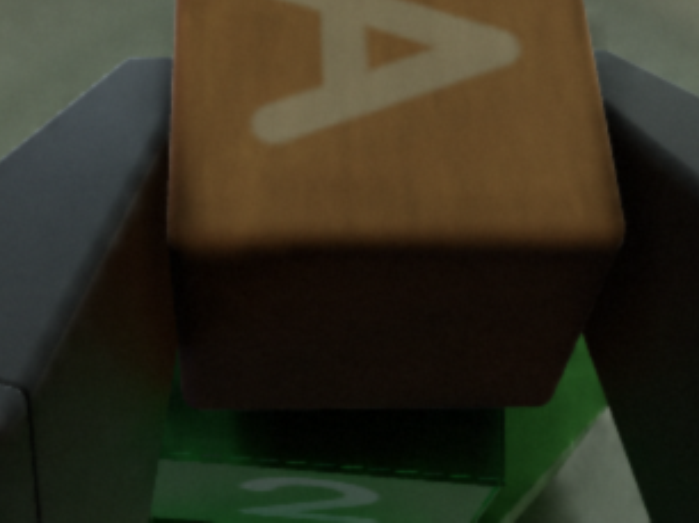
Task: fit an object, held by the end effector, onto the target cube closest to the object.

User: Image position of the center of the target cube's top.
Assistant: (324, 284)
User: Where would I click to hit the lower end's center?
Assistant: (358, 245)
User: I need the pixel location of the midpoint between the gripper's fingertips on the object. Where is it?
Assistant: (341, 118)
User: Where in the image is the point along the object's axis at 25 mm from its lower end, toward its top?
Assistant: (381, 81)
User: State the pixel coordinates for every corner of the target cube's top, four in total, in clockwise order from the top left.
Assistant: (164, 106), (505, 131), (507, 488), (119, 458)
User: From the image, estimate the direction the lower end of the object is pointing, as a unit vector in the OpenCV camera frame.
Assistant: [-0.02, 0.61, 0.79]
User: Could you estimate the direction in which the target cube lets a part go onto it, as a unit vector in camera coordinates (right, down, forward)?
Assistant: [-0.01, 0.51, 0.86]
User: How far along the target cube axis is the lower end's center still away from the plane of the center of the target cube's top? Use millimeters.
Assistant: 2.7 mm
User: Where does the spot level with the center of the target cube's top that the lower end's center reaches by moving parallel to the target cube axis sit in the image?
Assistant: (357, 256)
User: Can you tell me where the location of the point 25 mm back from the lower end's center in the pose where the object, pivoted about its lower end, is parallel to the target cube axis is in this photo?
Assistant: (379, 122)
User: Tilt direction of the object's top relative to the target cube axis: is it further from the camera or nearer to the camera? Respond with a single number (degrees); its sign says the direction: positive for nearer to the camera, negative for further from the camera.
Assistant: -7
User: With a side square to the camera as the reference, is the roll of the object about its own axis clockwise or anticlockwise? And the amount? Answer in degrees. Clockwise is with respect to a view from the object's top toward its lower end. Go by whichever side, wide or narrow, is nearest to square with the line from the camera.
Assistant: Anticlockwise, 10°
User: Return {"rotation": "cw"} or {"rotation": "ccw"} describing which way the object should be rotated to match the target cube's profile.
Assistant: {"rotation": "cw"}
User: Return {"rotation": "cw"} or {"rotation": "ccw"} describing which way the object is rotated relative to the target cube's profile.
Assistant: {"rotation": "ccw"}
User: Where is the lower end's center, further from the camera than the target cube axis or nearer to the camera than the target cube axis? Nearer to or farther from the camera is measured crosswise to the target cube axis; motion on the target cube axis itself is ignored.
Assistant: Further
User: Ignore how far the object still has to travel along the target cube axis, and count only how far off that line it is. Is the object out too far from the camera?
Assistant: Yes
